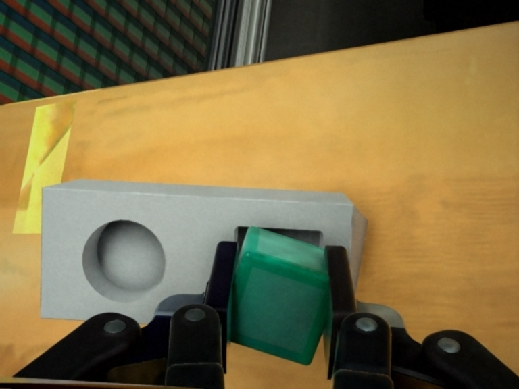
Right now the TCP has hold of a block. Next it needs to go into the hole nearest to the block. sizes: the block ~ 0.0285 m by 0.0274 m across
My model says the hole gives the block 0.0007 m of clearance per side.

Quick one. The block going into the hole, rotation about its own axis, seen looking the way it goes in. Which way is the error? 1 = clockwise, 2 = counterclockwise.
1
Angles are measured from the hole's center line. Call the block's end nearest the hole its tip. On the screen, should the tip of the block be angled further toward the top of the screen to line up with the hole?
No
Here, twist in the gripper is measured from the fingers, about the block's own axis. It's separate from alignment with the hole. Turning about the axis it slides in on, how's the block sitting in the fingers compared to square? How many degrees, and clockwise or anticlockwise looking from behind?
15 degrees clockwise
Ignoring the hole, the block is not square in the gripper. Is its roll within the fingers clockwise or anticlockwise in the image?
Clockwise
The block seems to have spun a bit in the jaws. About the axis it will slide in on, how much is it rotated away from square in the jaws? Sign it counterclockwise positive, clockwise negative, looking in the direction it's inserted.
-15°
